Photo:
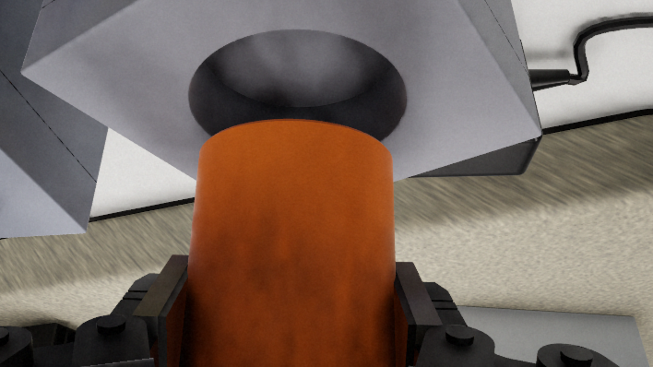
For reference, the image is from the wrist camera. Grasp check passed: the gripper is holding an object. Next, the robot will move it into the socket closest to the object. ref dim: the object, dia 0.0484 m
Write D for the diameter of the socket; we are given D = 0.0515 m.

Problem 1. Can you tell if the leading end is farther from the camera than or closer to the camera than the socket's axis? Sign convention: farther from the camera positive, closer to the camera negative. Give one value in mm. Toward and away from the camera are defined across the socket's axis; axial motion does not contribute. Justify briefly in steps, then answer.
Leading end at (296, 161), socket at (297, 106)
Gap along the axis ≈ 8.2 mm
Pushed straight in, it lands at (296, 134)
Its miss has a component of 27.1 px farther from the camera
Scale that way ≈ 2.33 px/mm
Offset = 27.1 / 2.33 = 11.6 mm
So: 11.6
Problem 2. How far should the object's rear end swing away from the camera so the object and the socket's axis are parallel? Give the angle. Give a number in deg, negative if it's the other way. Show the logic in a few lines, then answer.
If it were straight, the object would be seen about 58° from end-on
It's seen about 67° from end-on
Its rear end leans 67 - 58 = 9° farther from the camera, so its leading end points closer to the camera
So: -9
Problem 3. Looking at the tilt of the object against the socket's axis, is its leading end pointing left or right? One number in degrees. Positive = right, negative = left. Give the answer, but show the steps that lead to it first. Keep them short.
Leading end at (296, 161)
30 mm back along its center line: (291, 278)
If it were straight, that would be at (293, 272)
The difference has a component of 2.2 px left
At about 4.33 px/mm, that's 2.2 / 4.33 = 0.5 mm
Its rear end leans asin(0.5 / 30) = 1° that way, so its leading end points right
So: 1
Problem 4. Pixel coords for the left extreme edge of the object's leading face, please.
(200, 157)
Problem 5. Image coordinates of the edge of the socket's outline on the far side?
(296, 163)
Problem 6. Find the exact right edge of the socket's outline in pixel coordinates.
(405, 109)
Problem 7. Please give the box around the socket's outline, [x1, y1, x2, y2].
[188, 30, 406, 163]
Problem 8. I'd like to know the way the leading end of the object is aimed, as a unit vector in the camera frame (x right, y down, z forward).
[0.03, -0.93, 0.38]
